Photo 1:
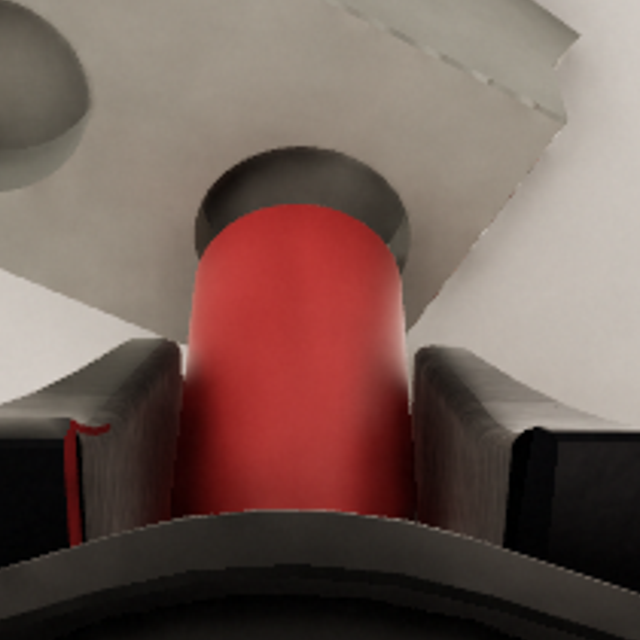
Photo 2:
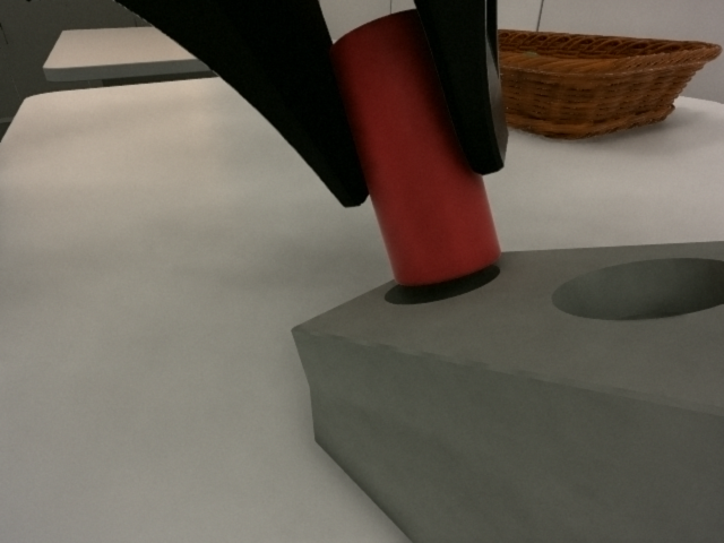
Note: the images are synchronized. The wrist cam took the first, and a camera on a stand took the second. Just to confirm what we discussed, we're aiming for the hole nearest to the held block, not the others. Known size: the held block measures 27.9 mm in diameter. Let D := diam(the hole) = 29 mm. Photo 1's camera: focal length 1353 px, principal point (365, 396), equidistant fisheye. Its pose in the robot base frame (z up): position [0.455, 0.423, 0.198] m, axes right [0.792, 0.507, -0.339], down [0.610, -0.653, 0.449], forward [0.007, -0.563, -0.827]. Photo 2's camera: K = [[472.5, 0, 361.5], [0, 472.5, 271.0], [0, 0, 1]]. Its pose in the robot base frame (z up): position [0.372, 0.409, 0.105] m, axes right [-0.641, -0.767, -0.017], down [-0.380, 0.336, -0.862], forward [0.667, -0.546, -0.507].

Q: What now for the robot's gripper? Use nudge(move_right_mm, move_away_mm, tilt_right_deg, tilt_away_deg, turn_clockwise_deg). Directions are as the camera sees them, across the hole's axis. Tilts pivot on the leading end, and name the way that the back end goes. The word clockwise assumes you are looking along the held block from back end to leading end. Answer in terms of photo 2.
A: nudge(-2.5, -6.1, 1, 0, 0)
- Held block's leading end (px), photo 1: (298, 287)
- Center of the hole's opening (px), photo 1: (302, 239)
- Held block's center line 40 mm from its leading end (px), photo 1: (294, 498)
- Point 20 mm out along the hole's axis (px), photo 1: (298, 332)
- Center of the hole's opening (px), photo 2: (440, 282)
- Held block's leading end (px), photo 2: (447, 267)
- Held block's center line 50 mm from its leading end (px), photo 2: (393, 70)
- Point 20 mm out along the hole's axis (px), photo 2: (420, 204)
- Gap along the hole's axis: 2.0 mm
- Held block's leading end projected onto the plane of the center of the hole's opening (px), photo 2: (448, 274)
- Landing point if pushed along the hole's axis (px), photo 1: (298, 279)
